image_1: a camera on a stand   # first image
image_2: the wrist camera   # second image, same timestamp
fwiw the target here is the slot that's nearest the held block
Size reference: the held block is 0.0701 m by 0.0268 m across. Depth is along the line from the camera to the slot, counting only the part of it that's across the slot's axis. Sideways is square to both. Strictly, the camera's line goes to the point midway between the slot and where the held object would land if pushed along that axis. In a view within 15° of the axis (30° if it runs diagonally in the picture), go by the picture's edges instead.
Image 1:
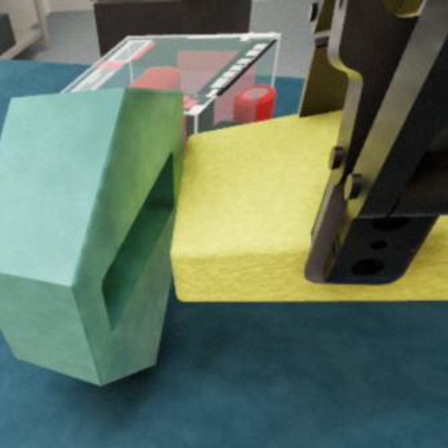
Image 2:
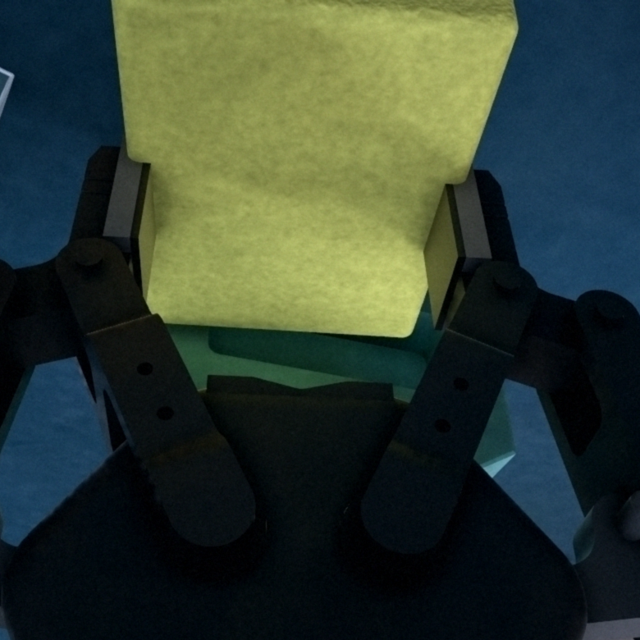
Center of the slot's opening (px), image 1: (143, 239)
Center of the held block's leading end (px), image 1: (181, 214)

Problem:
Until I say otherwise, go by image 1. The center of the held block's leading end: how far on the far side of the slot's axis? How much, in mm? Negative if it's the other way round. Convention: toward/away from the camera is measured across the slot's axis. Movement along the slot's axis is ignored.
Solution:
16.0

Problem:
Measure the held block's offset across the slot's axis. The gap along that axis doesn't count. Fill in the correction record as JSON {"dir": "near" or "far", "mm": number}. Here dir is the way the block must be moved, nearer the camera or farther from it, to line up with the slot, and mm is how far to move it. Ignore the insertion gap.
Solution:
{"dir": "near", "mm": 16.0}
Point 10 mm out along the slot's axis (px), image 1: (170, 242)
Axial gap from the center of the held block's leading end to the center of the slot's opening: 8.2 mm
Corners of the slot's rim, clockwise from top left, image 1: (172, 148), (174, 206), (111, 334), (100, 283)
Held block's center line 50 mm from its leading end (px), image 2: (296, 159)
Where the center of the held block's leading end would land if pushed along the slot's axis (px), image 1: (160, 212)

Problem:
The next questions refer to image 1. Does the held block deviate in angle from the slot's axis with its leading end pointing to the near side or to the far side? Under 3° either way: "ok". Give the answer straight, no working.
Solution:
Near side

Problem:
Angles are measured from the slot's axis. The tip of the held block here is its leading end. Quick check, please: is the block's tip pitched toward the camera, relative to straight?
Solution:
Yes

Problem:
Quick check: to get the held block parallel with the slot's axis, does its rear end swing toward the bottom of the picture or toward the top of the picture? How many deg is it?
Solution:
Down, 11°

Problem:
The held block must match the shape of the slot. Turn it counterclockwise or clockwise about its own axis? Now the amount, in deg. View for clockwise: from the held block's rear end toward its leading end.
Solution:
0°
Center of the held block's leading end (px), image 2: (280, 293)
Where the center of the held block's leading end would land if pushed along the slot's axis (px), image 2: (272, 311)
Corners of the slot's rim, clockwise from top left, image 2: (214, 269), (451, 317), (461, 398), (207, 351)
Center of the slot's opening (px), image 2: (337, 333)
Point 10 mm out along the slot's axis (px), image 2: (349, 311)
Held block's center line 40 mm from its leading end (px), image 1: (309, 200)
